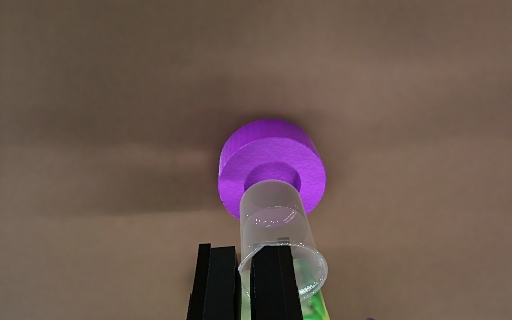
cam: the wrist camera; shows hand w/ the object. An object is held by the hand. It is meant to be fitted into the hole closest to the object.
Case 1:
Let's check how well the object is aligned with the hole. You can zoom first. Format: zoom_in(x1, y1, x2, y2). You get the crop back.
zoom_in(200, 150, 330, 280)
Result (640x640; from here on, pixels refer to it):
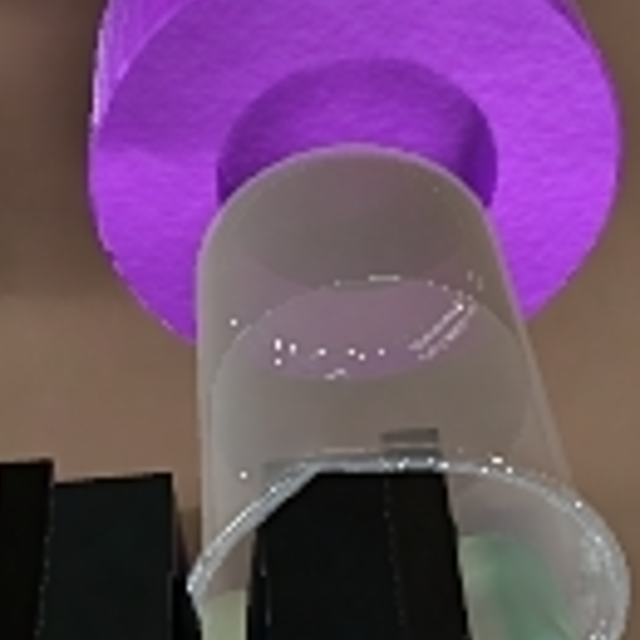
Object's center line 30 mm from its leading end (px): (377, 449)
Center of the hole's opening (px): (357, 179)
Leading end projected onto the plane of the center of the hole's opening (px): (331, 167)
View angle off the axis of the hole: 35 degrees
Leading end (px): (345, 256)
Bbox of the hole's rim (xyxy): [216, 57, 498, 291]

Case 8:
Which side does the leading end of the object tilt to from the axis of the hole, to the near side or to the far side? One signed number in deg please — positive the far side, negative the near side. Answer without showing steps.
0
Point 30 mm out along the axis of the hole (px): (387, 340)

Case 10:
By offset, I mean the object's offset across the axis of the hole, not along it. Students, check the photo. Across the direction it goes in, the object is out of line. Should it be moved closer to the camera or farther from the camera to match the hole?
Farther

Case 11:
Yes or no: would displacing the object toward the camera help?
No
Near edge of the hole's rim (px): (337, 59)

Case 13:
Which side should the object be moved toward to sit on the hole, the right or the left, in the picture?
right

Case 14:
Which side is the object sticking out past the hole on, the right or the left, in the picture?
left
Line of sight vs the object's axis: 38 degrees
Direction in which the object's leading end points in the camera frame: [-0.06, -0.50, 0.86]
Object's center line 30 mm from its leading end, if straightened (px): (376, 448)
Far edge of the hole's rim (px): (376, 289)
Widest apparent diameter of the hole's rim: 283 px
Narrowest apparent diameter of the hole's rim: 232 px
